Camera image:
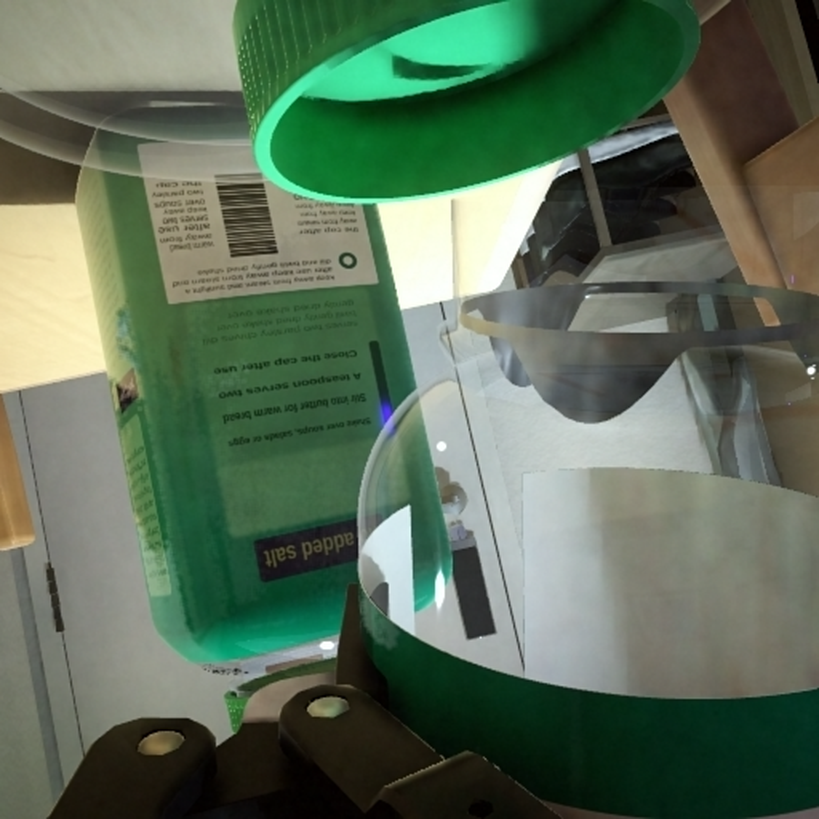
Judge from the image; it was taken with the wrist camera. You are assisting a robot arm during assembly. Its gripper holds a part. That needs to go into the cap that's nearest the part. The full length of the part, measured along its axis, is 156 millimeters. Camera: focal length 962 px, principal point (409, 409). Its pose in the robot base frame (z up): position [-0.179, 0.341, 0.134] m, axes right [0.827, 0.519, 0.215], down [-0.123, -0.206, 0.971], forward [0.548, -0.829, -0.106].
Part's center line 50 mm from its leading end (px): (635, 548)
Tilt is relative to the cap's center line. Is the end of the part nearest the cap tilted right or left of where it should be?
right
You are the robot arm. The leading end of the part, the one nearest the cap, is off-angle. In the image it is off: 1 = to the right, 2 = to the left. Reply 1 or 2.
1
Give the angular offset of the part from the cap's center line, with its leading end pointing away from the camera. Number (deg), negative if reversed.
-17.8
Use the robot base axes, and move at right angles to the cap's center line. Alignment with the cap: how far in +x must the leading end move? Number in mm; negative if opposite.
-16.1
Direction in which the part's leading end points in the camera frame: [-0.04, -0.97, -0.24]
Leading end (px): (642, 192)
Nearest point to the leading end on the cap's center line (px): (500, 223)
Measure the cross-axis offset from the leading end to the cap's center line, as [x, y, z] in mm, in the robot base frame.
[-16.1, -10.4, 0.0]
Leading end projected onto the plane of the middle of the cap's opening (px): (614, 81)
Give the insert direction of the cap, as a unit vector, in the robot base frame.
[0.00, 0.00, -1.00]
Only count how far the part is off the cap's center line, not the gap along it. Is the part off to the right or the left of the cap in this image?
The right
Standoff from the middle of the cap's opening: 15.6 mm
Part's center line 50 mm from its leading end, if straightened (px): (738, 568)
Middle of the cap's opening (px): (474, 112)
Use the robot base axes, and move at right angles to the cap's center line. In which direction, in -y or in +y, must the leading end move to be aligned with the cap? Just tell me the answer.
-y
